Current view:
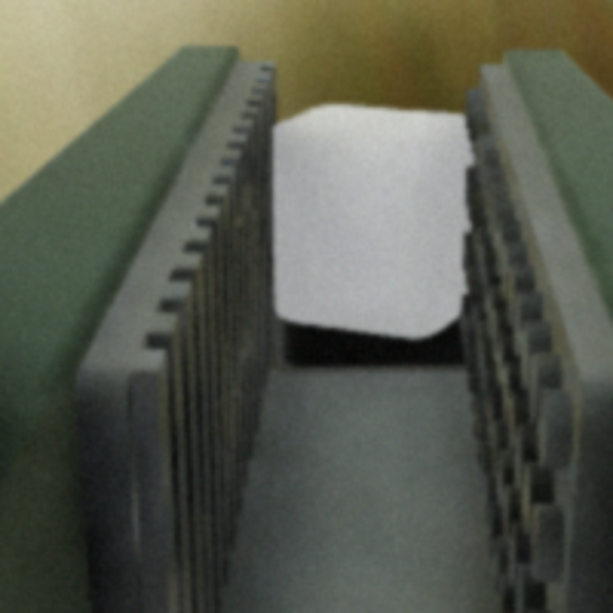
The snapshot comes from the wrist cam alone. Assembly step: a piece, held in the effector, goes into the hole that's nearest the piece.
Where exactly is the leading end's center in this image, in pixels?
[376, 312]
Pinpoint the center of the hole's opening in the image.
[384, 332]
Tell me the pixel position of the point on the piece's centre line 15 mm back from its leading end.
[370, 134]
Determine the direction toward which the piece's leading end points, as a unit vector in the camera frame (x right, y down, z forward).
[0.04, 0.91, 0.42]
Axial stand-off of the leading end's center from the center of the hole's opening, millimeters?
3.0 mm
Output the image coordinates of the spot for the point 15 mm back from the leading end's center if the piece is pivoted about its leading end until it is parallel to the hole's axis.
[372, 134]
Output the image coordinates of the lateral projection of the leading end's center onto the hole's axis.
[384, 299]
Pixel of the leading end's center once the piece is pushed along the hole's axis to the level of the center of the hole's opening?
[376, 346]
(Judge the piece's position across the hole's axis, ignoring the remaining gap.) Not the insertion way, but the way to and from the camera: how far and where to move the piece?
3.2 mm farther from the camera
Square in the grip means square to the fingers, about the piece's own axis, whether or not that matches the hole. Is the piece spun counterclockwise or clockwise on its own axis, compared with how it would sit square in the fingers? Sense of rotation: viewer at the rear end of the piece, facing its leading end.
clockwise
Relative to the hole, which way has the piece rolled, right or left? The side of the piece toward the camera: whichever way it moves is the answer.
left
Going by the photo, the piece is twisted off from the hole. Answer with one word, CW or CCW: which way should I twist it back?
CCW
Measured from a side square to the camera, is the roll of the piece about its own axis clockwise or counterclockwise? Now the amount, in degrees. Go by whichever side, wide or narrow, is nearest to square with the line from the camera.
clockwise, 25 degrees
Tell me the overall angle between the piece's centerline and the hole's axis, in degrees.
1 degree
